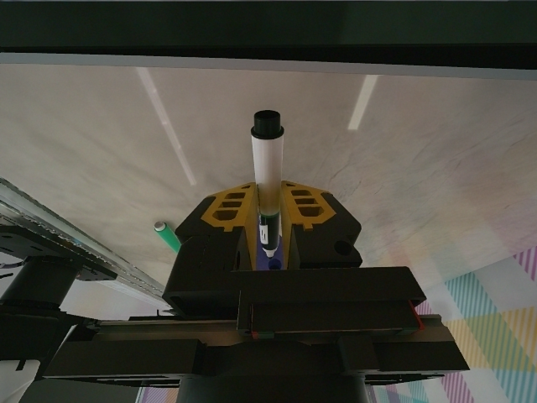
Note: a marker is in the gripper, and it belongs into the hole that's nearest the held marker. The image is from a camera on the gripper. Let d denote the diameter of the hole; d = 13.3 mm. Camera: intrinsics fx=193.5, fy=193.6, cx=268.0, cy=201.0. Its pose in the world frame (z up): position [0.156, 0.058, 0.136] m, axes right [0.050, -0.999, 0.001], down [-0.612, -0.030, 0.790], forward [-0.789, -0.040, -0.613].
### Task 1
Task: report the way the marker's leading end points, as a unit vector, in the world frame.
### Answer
[-0.99, -0.07, 0.15]
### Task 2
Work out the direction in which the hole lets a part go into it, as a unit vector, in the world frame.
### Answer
[-1.00, -0.05, 0.00]
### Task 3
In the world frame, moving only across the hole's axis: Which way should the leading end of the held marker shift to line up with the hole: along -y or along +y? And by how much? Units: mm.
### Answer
4.5 mm -y
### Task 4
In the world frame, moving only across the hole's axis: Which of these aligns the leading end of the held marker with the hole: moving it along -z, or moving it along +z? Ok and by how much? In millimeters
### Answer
3.5 mm +z
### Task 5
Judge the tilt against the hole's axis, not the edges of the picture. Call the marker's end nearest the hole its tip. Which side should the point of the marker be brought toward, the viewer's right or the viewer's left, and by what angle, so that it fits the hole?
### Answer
The viewer's left, 2°
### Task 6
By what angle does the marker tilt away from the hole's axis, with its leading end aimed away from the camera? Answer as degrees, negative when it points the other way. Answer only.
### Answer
-8
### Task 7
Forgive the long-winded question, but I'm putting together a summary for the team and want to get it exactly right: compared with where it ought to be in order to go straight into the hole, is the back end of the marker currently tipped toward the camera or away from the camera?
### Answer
Away
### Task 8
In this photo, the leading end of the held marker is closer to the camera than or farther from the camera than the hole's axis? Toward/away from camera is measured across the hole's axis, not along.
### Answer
farther
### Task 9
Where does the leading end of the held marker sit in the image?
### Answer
(270, 258)
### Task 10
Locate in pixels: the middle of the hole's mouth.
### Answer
(274, 265)
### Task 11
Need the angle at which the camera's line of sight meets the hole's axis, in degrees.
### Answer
20
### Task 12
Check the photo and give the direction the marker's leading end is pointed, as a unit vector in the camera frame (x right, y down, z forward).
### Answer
[0.02, 0.72, 0.69]
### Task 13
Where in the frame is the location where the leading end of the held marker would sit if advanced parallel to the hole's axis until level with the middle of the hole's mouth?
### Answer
(270, 261)
